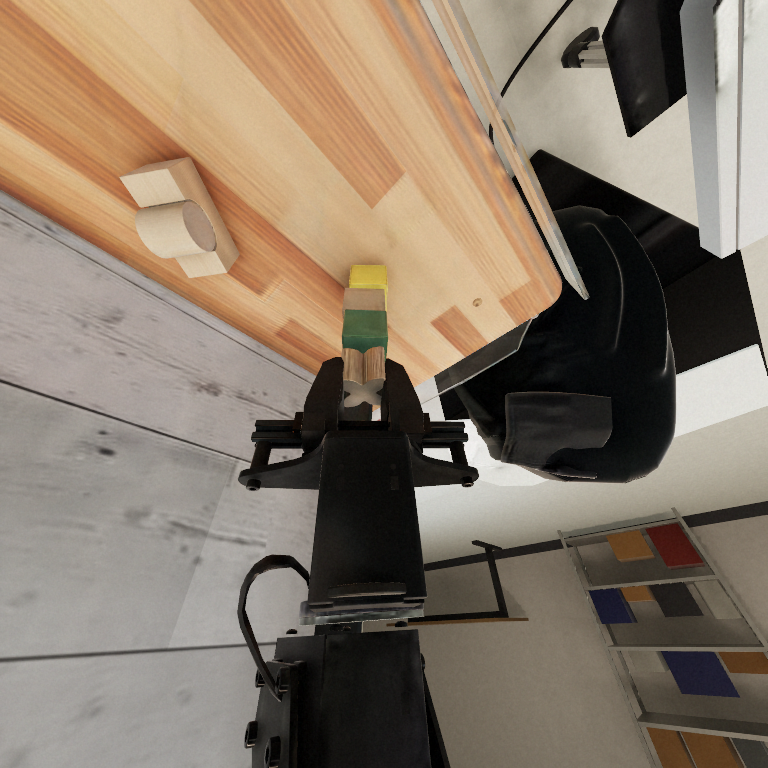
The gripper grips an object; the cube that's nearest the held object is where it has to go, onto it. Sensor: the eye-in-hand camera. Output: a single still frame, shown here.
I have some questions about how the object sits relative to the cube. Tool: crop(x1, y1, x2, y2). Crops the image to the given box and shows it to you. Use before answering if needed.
crop(330, 290, 450, 410)
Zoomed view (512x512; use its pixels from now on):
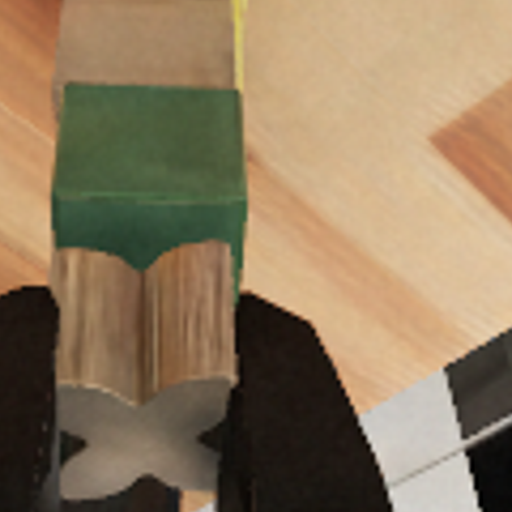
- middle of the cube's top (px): [148, 272]
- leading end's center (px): [146, 306]
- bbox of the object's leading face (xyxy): [45, 238, 236, 368]
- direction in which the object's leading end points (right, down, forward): [-0.03, -0.76, 0.65]
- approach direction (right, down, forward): [-0.03, -0.75, 0.66]
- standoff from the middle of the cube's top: 13.2 mm
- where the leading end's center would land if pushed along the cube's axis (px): [147, 244]
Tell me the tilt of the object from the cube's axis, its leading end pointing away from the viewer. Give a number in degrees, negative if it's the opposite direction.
-1
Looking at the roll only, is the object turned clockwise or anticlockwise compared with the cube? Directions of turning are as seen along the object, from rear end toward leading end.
anticlockwise
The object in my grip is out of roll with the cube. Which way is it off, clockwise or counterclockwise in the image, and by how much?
Counterclockwise, by 6°.
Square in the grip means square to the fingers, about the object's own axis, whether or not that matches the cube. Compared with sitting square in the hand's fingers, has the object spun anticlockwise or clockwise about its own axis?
anticlockwise
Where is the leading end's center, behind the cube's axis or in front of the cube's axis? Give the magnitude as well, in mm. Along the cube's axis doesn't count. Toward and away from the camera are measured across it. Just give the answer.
5.6 mm in front
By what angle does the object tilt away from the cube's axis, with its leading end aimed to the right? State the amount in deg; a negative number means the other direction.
0
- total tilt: 1°
